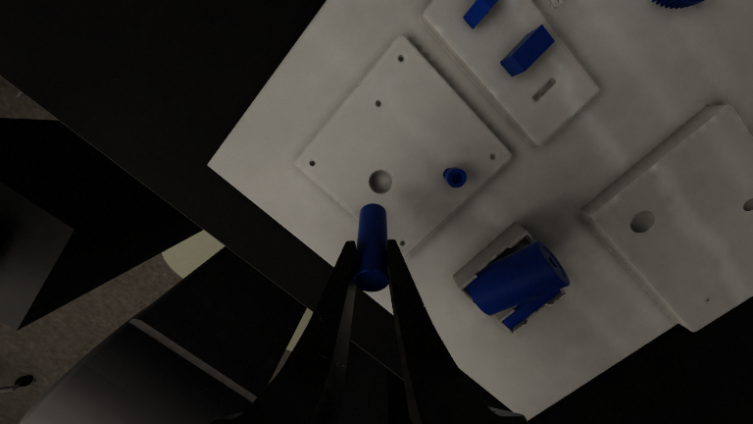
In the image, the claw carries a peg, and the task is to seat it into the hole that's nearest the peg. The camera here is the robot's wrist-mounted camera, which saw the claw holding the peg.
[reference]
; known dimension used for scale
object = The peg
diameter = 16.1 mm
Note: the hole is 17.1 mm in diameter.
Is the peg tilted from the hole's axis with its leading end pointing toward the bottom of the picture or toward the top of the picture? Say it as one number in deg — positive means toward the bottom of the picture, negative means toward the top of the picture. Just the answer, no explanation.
-21
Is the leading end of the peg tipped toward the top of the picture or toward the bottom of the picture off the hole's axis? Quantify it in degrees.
up, 21°
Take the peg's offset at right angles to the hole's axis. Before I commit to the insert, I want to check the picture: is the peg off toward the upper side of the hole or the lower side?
It's off toward the lower side in the picture.
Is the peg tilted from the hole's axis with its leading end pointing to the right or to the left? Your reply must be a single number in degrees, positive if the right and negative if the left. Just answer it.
0
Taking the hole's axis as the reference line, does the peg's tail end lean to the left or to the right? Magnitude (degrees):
0°
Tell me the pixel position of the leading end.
(373, 213)
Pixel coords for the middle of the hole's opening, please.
(380, 182)
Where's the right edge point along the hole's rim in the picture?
(392, 182)
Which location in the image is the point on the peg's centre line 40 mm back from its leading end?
(371, 266)
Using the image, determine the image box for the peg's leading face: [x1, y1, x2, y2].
[359, 203, 386, 224]
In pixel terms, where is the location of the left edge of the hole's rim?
(369, 182)
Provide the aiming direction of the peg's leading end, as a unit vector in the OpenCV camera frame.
[0.00, -0.62, 0.79]
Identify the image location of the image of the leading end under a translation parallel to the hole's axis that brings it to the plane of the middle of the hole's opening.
(374, 198)
